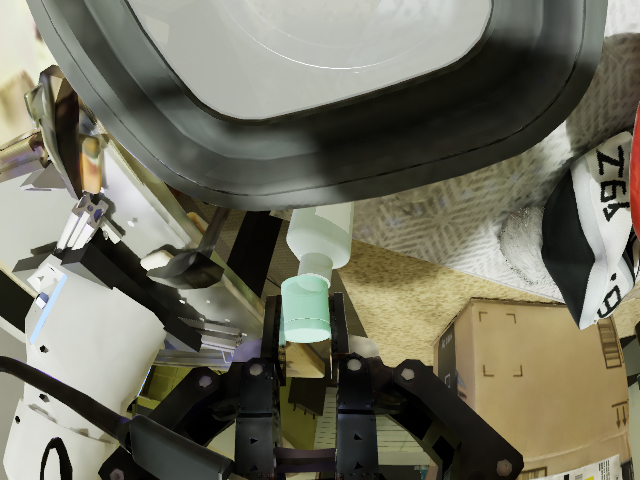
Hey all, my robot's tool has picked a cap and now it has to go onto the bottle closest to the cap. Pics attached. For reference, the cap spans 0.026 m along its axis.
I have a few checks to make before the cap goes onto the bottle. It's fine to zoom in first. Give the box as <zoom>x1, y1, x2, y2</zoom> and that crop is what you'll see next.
<zoom>220, 230, 350, 360</zoom>
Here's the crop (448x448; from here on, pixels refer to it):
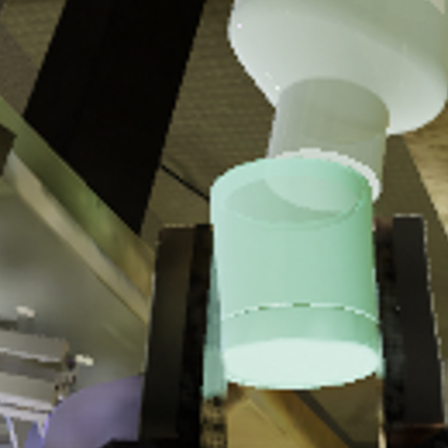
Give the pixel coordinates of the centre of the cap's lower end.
(290, 192)
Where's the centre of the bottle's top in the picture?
(321, 181)
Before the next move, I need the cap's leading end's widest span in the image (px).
160 px
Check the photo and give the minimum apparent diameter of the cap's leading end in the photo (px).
69 px
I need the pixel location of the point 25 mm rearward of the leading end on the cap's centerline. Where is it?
(296, 363)
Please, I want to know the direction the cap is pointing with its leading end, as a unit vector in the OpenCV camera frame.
[-0.05, -0.83, 0.55]
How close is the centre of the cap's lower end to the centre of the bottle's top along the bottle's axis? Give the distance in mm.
7.5 mm
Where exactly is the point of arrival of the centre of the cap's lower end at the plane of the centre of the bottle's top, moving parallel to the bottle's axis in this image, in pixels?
(298, 147)
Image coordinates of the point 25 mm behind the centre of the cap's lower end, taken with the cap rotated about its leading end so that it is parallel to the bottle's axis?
(261, 355)
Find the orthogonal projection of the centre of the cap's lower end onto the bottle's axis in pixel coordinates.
(314, 225)
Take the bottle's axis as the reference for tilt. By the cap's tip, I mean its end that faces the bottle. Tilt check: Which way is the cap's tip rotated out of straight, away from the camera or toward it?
The tip is rotated 4.3° toward the camera.
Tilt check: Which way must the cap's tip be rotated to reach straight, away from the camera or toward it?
The tip must be rotated 4.3° away from the camera.
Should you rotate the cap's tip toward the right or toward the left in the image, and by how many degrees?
Toward the right, 10.7°
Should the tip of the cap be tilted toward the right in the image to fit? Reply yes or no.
yes
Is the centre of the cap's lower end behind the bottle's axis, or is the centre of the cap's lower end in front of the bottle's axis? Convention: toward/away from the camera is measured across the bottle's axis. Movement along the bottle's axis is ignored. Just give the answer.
In front
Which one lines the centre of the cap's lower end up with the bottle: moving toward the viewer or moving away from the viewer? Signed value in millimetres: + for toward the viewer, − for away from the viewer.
-8.3
